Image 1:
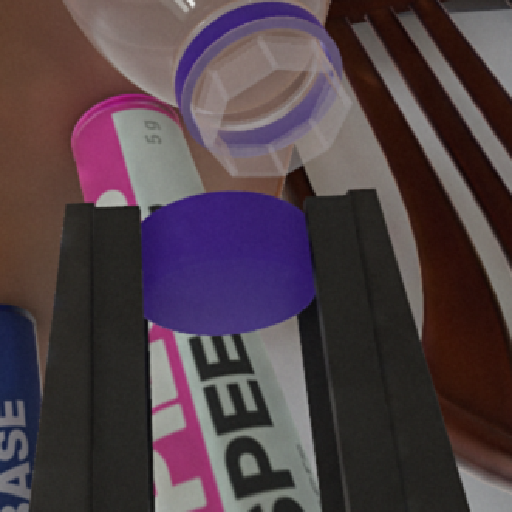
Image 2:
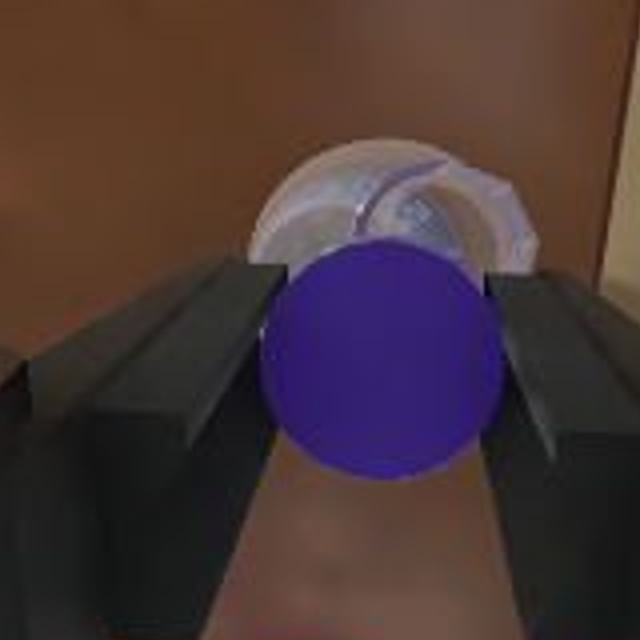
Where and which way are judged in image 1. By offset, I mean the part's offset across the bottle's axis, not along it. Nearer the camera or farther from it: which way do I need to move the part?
Nearer the camera.

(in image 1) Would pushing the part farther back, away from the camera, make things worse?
Yes

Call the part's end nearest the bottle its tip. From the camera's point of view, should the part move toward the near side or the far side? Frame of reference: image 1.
Toward the near side.

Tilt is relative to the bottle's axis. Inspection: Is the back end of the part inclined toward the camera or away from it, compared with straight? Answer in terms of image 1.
The back end is inclined 4° away from the camera.

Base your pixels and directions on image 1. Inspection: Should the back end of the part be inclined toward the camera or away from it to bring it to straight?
The back end should be inclined 4° toward the camera.

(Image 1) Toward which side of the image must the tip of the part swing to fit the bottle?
Left

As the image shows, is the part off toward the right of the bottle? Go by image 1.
No

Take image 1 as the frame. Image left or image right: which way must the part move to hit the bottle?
Image right

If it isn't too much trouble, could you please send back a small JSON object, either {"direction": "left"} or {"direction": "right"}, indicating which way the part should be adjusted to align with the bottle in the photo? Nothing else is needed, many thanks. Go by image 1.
{"direction": "right"}
